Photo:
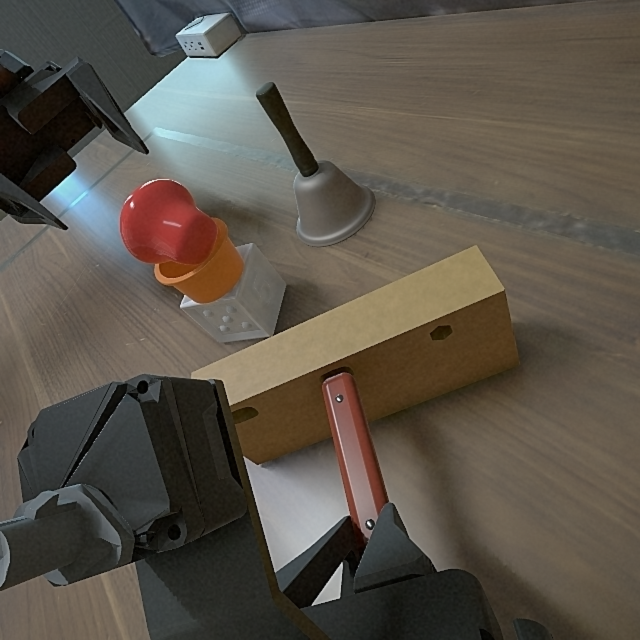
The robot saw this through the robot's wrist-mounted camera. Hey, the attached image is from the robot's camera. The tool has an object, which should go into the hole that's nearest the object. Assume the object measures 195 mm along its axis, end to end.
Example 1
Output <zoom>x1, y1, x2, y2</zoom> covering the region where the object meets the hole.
<zoom>230, 320, 440, 530</zoom>
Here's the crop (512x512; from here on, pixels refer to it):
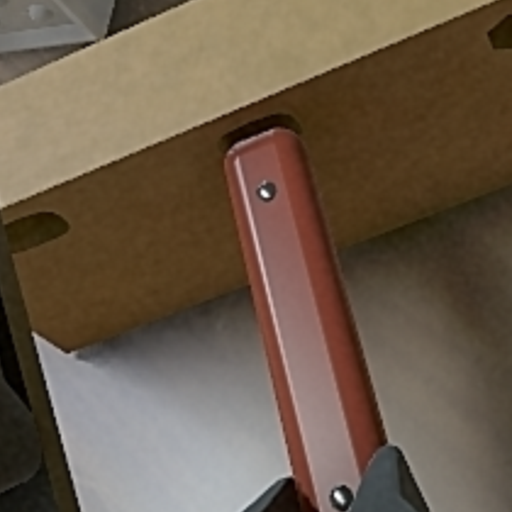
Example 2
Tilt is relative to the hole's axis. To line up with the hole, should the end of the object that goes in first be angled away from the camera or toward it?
away
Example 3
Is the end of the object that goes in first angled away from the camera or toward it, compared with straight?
toward
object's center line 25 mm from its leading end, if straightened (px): (286, 245)
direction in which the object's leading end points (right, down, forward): [-0.20, -0.80, 0.57]
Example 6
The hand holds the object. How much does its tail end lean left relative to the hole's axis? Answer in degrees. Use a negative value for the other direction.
-1
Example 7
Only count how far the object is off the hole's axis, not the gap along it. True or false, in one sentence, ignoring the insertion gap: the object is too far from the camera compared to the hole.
False, it is not too far from the camera.
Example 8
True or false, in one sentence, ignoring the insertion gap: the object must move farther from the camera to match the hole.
True, it must move farther from the camera.
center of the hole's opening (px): (259, 137)
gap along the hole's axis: 3.6 mm
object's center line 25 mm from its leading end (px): (289, 252)
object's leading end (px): (261, 139)
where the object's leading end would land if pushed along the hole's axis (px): (258, 125)
